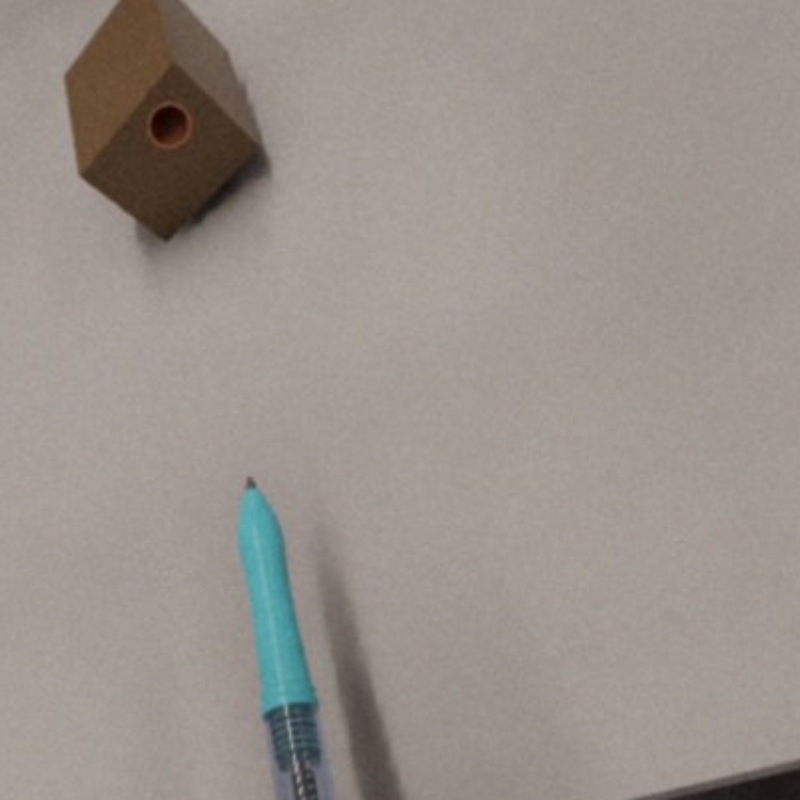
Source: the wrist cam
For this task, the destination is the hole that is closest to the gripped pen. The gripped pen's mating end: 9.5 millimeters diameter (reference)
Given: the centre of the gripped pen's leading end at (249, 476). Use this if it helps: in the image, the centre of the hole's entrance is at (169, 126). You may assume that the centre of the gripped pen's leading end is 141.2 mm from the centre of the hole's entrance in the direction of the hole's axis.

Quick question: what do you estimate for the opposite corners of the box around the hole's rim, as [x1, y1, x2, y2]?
[150, 105, 188, 145]
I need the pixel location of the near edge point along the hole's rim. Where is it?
(164, 106)
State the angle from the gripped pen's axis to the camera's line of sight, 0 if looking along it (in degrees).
50.9 degrees
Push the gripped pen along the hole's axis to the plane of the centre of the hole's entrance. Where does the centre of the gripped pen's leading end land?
(157, 97)
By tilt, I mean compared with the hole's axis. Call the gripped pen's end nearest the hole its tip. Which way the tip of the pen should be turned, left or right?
It should be turned to the left.
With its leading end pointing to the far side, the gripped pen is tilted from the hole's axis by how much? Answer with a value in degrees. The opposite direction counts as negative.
3.8
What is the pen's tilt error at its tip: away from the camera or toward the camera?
The tip is off by 3.8° away from the camera.
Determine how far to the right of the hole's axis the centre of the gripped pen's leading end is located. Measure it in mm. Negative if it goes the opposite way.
-1.5
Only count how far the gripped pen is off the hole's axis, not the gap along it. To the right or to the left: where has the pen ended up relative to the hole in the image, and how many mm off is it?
To the left, 1.5 mm
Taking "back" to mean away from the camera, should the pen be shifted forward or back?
back
